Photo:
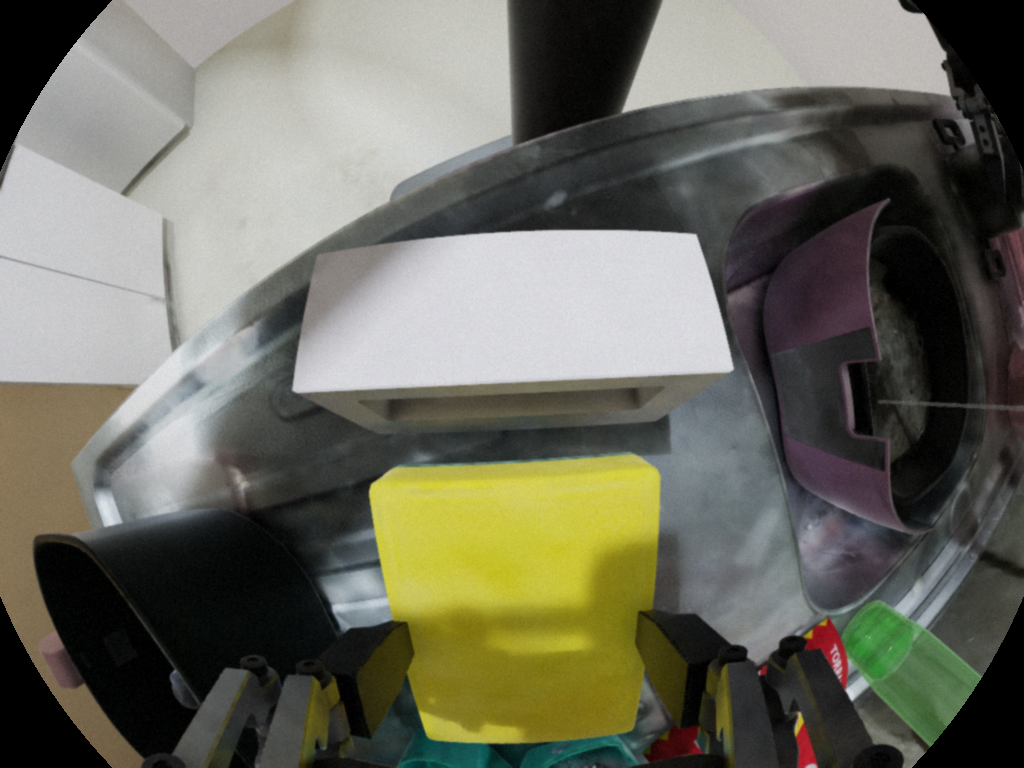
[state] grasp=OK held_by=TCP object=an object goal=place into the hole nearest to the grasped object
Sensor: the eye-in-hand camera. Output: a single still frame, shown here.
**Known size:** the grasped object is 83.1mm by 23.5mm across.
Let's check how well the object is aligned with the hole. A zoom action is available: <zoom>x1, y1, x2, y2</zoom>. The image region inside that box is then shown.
<zoom>270, 258, 780, 768</zoom>
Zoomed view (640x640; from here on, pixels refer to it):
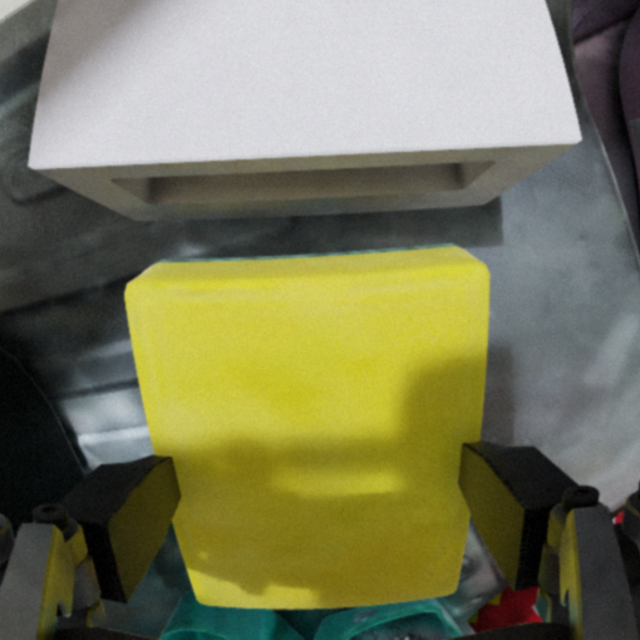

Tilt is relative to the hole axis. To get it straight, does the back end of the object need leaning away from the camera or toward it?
Toward the camera

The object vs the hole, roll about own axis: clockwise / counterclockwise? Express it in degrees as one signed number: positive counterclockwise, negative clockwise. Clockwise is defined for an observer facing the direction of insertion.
0

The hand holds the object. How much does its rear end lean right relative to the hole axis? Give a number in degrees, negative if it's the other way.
1

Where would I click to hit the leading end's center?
[305, 263]

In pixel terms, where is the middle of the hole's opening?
[303, 186]

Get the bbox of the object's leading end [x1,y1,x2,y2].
[122, 240, 489, 281]

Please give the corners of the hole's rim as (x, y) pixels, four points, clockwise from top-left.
[107, 178], [498, 160], [462, 190], [148, 204]

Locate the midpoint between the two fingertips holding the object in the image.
[318, 450]

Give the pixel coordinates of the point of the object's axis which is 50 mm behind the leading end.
[316, 439]

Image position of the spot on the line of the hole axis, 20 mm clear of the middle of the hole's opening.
[306, 269]

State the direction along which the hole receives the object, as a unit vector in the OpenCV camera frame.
[-0.04, -0.96, 0.29]

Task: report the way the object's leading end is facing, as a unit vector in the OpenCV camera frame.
[-0.06, -1.00, -0.03]

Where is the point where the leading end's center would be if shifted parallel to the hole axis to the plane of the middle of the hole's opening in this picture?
[301, 186]
